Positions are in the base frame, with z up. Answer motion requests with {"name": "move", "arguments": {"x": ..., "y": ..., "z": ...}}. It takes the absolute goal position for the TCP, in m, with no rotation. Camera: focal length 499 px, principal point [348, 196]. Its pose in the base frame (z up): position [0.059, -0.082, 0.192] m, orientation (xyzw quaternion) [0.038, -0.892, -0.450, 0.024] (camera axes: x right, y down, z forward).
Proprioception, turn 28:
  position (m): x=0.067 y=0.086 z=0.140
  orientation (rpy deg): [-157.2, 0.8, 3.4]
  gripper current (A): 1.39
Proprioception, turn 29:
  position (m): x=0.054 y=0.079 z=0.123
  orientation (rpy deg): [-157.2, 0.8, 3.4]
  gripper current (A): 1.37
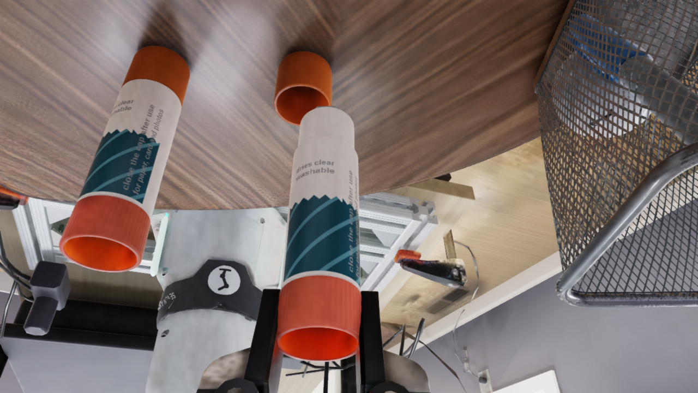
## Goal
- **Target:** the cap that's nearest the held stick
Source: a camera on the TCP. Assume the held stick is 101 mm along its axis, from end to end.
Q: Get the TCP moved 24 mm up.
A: {"name": "move", "arguments": {"x": 0.054, "y": 0.079, "z": 0.147}}

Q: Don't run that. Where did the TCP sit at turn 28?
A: x=0.067 y=0.086 z=0.140
